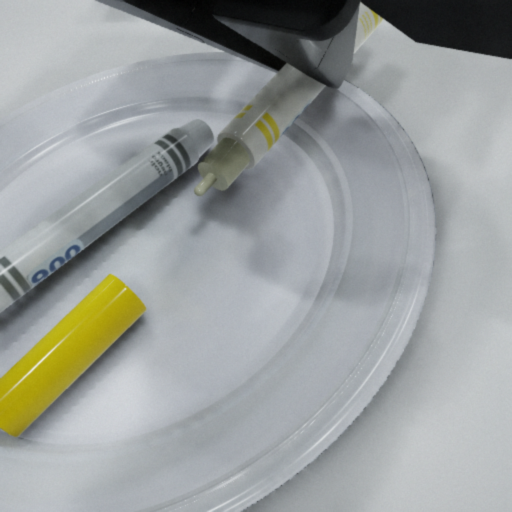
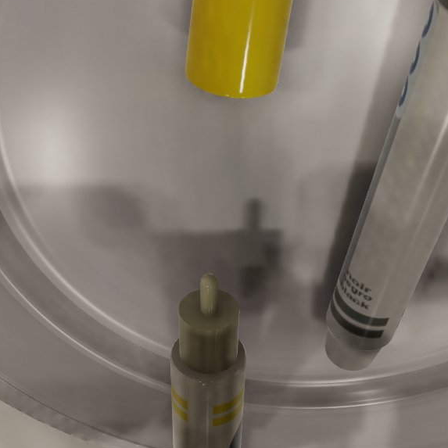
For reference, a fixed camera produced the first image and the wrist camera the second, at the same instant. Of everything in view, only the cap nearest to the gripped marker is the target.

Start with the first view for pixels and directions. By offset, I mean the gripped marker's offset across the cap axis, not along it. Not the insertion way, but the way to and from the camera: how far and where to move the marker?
6.9 mm farther from the camera
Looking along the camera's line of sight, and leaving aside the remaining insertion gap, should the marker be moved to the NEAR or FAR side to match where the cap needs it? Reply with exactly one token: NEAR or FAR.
FAR
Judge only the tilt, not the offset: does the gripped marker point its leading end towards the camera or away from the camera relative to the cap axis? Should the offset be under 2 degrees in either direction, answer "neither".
towards
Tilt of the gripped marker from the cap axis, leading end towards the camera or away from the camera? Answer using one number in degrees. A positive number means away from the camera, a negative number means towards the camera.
-4.8
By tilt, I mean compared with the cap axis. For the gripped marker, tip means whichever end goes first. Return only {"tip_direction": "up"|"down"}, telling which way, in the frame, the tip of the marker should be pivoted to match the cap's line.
{"tip_direction": "up"}
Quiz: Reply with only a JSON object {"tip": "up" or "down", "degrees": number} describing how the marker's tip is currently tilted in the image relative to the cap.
{"tip": "down", "degrees": 3.8}
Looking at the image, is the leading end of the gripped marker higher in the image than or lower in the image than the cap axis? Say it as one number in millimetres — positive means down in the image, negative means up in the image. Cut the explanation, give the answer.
-6.5
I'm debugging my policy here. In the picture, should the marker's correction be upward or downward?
Downward
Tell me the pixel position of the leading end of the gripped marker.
[196, 194]
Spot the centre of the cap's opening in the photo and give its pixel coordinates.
[128, 292]
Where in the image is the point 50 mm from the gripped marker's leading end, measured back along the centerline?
[292, 90]
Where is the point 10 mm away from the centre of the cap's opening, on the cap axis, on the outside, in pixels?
[153, 267]
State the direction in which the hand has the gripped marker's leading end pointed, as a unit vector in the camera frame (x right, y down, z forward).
[-0.57, 0.72, -0.40]
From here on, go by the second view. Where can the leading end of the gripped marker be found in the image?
[209, 275]
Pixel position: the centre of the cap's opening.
[231, 76]
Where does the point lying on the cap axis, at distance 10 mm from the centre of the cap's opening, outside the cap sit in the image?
[223, 134]
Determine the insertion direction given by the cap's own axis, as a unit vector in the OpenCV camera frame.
[0.11, -0.77, -0.62]
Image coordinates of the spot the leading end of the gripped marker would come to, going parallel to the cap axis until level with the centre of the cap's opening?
[235, 105]
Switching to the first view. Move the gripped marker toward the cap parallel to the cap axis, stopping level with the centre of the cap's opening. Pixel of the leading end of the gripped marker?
[113, 272]
